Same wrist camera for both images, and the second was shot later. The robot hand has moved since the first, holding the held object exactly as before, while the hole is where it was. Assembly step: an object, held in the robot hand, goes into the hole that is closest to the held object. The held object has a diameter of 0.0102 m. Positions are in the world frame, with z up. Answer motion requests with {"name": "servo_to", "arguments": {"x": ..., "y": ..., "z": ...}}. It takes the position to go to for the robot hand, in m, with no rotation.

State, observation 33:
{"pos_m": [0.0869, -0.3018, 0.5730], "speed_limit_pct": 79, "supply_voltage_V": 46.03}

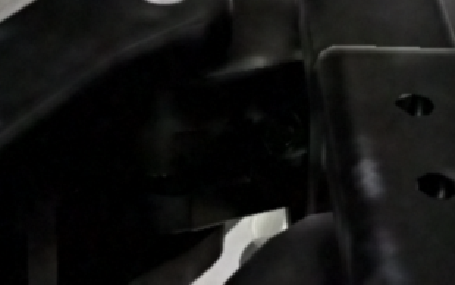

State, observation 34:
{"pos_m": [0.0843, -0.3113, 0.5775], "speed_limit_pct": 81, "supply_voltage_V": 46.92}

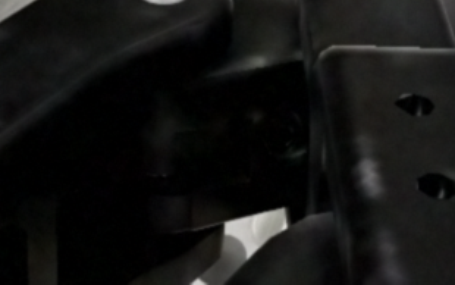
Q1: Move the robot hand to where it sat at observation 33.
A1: {"name": "servo_to", "arguments": {"x": 0.0869, "y": -0.3018, "z": 0.5730}}
